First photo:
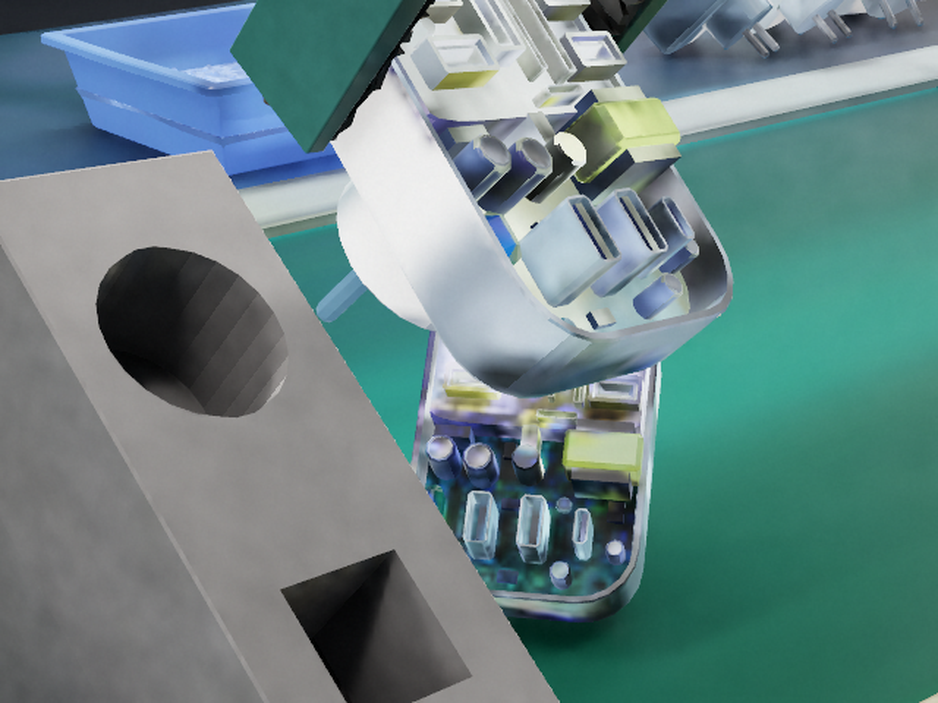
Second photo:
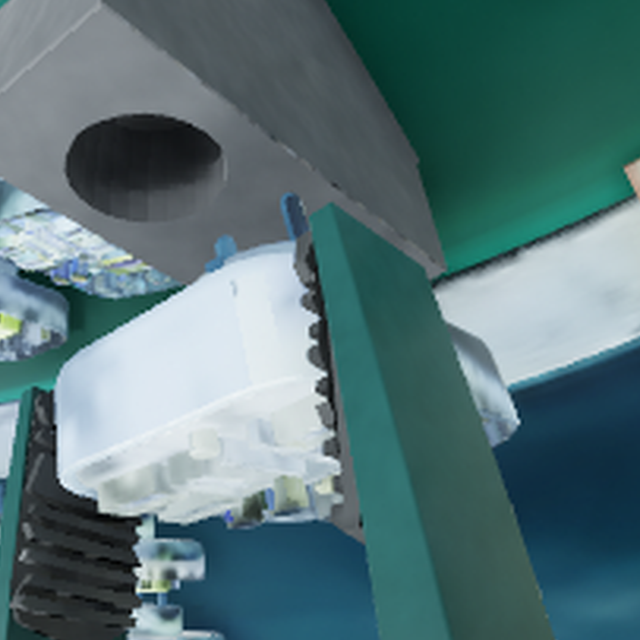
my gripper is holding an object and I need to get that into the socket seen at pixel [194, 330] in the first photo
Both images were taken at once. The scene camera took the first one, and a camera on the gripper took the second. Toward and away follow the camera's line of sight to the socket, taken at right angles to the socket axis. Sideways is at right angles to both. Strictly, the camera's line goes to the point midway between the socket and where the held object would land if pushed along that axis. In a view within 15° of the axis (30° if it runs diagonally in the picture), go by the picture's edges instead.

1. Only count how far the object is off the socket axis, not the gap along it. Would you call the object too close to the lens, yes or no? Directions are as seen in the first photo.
No

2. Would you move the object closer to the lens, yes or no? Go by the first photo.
Yes

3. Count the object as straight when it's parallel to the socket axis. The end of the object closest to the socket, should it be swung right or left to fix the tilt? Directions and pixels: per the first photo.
It should be swung right.

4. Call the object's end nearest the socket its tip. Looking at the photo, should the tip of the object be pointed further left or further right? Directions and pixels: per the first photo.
It should be pointed further right.

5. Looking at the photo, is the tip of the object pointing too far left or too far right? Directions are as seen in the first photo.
It's pointing too far left.

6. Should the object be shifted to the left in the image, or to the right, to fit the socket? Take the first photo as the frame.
It should be shifted to the left.

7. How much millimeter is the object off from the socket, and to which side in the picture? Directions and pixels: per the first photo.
23 mm to the right

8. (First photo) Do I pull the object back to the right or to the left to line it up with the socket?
left
